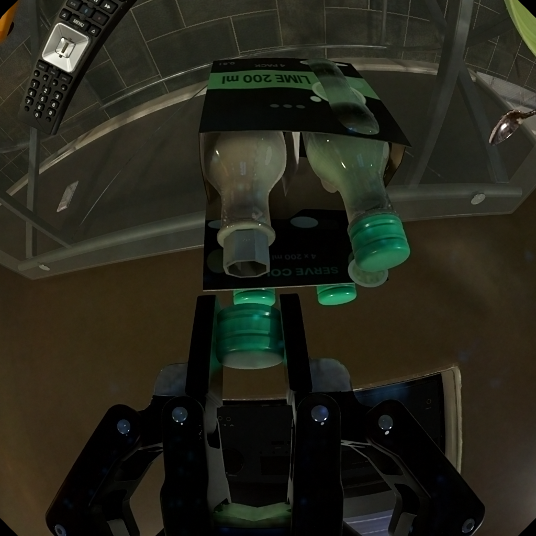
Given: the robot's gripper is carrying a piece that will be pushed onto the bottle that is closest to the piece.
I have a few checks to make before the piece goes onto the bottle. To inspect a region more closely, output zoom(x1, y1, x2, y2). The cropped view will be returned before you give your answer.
zoom(150, 180, 350, 380)
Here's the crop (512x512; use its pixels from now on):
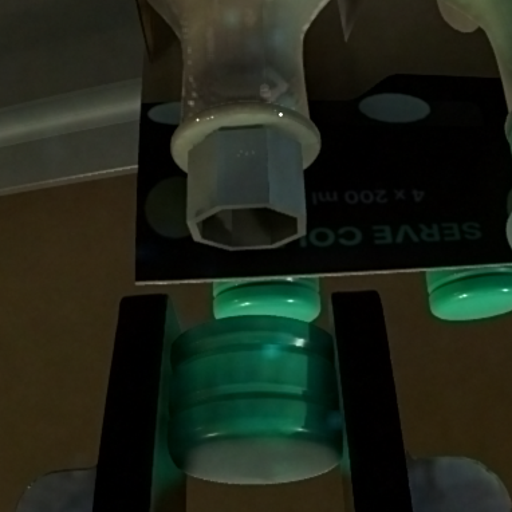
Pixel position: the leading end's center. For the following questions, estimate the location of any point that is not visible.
[254, 355]
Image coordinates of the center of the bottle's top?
[247, 228]
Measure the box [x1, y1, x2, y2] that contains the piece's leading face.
[168, 311, 341, 389]
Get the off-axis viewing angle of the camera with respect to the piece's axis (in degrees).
63°
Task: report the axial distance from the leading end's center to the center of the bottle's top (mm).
22.2 mm
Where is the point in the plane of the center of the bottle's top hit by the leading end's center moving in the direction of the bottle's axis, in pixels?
[249, 219]
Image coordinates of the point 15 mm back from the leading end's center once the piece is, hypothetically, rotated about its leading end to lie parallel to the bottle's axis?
[260, 455]
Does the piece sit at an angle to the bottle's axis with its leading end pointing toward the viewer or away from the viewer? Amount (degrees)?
away, 15°
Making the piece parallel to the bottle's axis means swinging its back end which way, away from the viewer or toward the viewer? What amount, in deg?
away, 15°
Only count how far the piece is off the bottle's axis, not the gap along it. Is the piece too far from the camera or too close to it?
Too close to the camera, by 3.8 mm.
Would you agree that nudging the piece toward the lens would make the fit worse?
Yes
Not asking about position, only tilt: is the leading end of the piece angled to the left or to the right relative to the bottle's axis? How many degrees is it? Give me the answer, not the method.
right, 2°
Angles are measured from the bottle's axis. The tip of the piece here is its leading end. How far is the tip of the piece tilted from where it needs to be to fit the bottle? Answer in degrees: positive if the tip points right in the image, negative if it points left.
+2°
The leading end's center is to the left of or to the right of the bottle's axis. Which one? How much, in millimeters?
right, 0.3 mm
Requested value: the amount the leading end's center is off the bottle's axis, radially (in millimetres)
3.8 mm
